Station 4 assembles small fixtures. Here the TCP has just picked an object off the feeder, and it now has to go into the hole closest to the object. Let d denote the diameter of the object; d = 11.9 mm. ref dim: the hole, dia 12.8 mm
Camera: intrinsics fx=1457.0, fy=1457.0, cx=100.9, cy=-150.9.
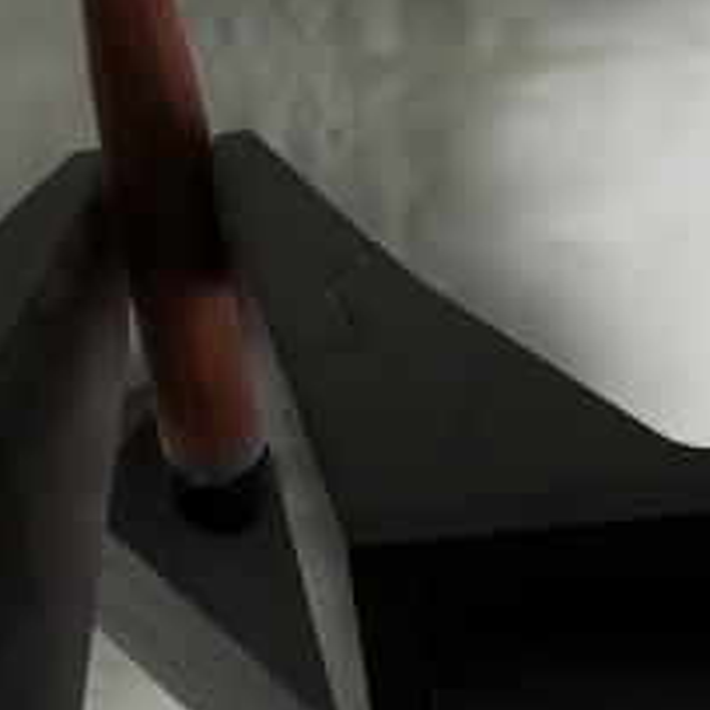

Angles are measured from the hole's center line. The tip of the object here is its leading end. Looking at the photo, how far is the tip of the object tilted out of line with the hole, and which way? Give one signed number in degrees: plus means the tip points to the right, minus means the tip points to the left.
12°

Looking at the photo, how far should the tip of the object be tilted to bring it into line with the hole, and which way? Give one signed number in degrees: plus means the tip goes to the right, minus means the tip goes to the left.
-12°

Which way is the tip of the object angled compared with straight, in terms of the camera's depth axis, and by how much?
Toward the camera, 15°

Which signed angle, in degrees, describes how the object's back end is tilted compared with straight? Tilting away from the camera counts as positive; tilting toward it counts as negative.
+15°

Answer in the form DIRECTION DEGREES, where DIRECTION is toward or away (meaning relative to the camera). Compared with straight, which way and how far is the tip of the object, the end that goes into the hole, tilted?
toward 15

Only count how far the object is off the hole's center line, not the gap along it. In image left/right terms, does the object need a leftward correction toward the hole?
No

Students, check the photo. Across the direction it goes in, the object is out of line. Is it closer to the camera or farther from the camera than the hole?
Farther

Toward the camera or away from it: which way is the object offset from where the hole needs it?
Away
